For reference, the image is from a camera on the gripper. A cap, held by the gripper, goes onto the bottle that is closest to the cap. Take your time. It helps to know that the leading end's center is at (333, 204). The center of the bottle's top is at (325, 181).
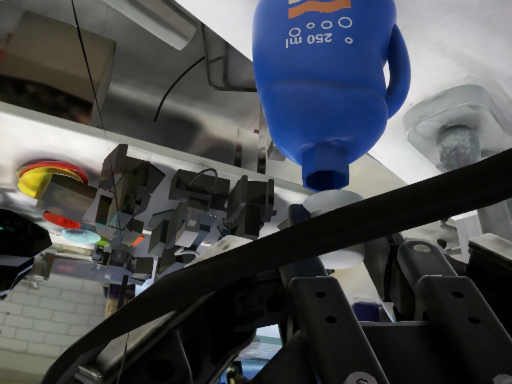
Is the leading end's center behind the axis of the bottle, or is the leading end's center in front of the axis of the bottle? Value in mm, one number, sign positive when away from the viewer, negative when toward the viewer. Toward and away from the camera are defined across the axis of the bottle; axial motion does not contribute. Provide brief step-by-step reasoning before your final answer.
Leading end at (333, 204), bottle at (325, 181)
Gap along the axis ≈ 10.1 mm
Pushed straight on, it lands at (332, 183)
Its miss has a component of 2.3 px away from the viewer
Scale that way ≈ 1.26 px/mm
Offset = 2.3 / 1.26 = 1.8 mm
=> 1.8
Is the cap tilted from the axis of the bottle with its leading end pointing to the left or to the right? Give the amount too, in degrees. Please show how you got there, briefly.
Leading end at (333, 204)
20 mm back along its center line: (338, 252)
If it were straight, that would be at (336, 252)
The difference has a component of 2.0 px to the right
At about 2.74 px/mm, that's 2.0 / 2.74 = 0.7 mm
Its rear end leans asin(0.7 / 20) = 2° that way, so its leading end points to the left
=> 2° left
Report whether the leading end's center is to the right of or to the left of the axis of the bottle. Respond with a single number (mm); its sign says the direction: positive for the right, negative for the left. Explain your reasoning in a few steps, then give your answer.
Leading end at (333, 204), bottle at (325, 181)
Gap along the axis ≈ 10.1 mm
Pushed straight on, it lands at (332, 183)
Its miss has a component of 6.5 px to the right
Scale that way ≈ 2.5 px/mm
Offset = 6.5 / 2.5 = 2.6 mm
=> 2.6
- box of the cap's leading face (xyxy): [302, 188, 365, 219]
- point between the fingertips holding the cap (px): (331, 223)
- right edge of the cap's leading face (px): (366, 202)
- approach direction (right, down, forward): [0.04, -0.87, 0.49]
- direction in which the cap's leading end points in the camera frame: [0.01, -0.86, 0.51]
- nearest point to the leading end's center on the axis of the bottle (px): (326, 203)
